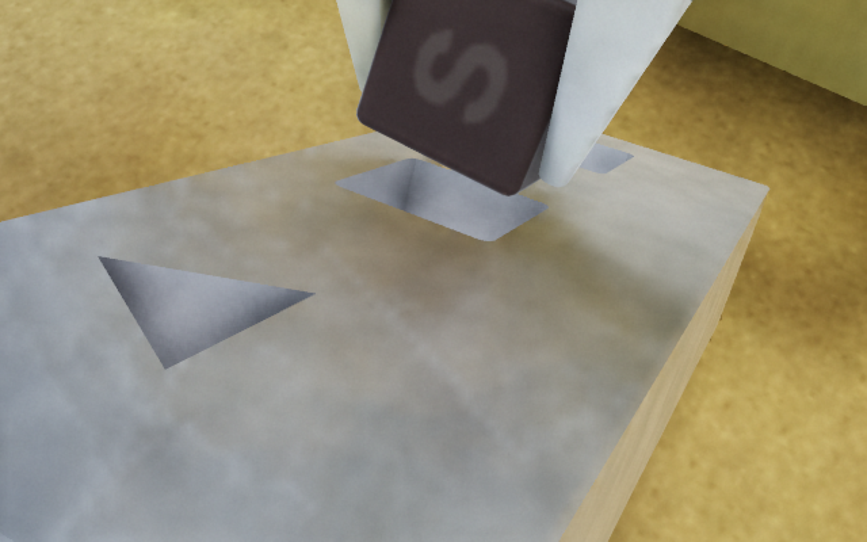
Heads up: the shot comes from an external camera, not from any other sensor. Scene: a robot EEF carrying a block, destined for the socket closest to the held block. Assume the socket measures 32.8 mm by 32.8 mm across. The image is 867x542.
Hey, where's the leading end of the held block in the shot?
(463, 146)
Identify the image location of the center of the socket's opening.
(446, 195)
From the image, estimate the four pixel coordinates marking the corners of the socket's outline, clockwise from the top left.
(330, 182), (412, 157), (551, 206), (489, 243)
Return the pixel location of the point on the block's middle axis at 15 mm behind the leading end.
(493, 69)
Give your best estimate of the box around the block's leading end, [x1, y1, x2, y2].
[349, 101, 563, 203]
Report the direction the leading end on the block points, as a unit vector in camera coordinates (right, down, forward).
[-0.33, 0.84, 0.42]
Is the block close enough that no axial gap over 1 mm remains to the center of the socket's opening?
no
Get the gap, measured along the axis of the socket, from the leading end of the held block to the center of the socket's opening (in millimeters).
11.4
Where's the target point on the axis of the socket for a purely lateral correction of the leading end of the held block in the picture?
(459, 138)
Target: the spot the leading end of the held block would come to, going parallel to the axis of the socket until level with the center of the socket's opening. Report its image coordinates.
(449, 204)
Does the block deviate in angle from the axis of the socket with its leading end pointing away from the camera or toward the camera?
away
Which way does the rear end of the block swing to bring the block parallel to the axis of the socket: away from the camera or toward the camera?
away
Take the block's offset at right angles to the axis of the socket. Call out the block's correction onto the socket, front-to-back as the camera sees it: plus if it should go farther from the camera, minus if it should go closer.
+5.5 mm
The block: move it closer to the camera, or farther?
Farther
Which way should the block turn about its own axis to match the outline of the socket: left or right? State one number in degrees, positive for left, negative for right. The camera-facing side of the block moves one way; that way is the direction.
3
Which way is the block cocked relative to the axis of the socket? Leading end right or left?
left
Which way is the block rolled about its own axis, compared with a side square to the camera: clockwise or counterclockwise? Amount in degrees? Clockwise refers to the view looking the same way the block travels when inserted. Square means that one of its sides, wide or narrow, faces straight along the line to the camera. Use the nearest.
17 deg clockwise
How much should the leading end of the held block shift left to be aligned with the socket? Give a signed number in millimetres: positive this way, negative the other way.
1.0
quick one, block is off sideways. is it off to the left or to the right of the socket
to the right
